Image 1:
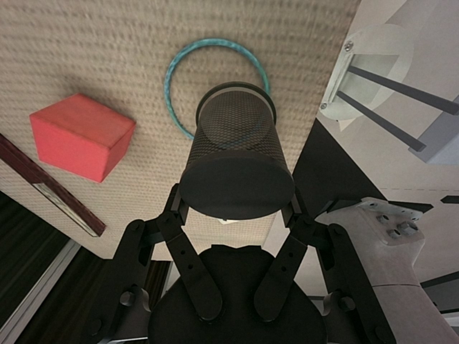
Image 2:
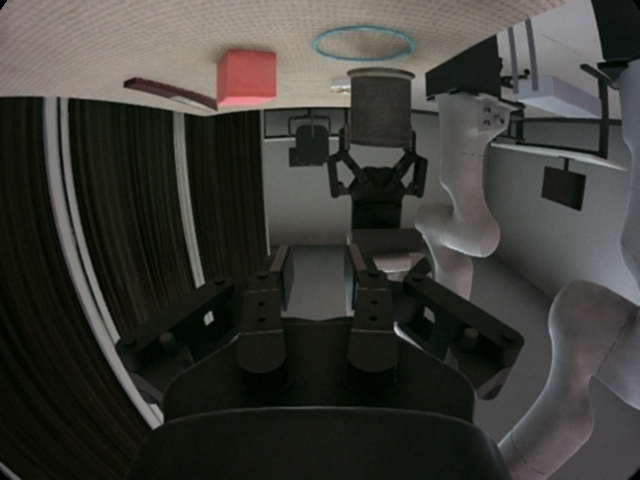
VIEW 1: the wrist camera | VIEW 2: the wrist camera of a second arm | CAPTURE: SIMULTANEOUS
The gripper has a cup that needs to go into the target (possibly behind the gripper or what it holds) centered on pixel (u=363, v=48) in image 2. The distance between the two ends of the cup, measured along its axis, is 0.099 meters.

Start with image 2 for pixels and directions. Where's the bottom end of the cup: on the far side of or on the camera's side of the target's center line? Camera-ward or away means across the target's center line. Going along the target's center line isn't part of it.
far side
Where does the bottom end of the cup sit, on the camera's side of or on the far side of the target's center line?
far side
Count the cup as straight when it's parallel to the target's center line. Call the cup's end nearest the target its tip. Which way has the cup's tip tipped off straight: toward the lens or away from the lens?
Toward the lens, by 7°.
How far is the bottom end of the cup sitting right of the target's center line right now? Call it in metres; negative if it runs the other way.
0.0218
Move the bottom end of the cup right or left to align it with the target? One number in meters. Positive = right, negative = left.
-0.0218
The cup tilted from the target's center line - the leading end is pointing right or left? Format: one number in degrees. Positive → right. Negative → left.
1
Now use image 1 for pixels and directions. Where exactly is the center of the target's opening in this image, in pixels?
x=217, y=105
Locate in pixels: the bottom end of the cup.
x=235, y=122
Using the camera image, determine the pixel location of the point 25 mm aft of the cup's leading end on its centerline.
x=235, y=136
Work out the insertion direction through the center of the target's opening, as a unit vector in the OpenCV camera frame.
[0.03, -0.68, 0.73]
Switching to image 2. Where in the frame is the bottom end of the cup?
x=380, y=72
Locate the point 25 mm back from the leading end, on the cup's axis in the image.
x=380, y=90
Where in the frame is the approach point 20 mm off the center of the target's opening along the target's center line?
x=363, y=61
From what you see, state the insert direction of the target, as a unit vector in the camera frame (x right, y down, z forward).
[-0.01, -0.94, -0.34]
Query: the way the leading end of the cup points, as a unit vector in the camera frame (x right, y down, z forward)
[-0.01, -0.89, -0.45]
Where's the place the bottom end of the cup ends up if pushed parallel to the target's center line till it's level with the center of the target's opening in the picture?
x=380, y=51
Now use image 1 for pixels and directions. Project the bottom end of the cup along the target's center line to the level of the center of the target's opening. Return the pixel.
x=235, y=111
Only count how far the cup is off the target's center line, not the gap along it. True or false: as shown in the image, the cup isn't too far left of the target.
True
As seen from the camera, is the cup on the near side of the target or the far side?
far
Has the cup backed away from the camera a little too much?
Yes
